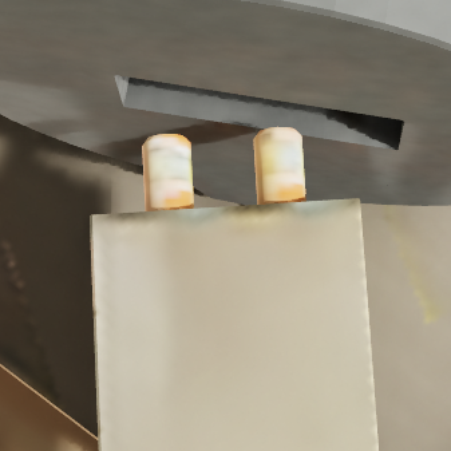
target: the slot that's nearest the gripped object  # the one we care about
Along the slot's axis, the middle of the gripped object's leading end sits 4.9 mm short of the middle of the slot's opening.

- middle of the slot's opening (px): (259, 113)
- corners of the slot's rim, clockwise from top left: (113, 74), (404, 120), (398, 150), (123, 106)
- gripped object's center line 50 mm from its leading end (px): (237, 421)
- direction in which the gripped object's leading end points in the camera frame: [-0.06, -0.97, 0.24]
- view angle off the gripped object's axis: 75°
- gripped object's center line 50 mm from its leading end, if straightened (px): (171, 417)
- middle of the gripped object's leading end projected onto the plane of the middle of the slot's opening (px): (226, 108)
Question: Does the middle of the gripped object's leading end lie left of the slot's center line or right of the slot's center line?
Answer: left
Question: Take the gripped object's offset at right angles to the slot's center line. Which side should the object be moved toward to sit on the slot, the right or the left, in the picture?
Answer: right
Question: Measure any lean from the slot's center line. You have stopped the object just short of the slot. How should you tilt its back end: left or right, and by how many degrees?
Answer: Left, 13°
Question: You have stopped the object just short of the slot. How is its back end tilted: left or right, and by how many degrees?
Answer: Right, 13°
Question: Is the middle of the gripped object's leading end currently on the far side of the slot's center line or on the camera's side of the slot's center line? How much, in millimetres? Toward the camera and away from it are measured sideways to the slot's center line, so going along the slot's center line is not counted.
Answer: far side, 0.6 mm
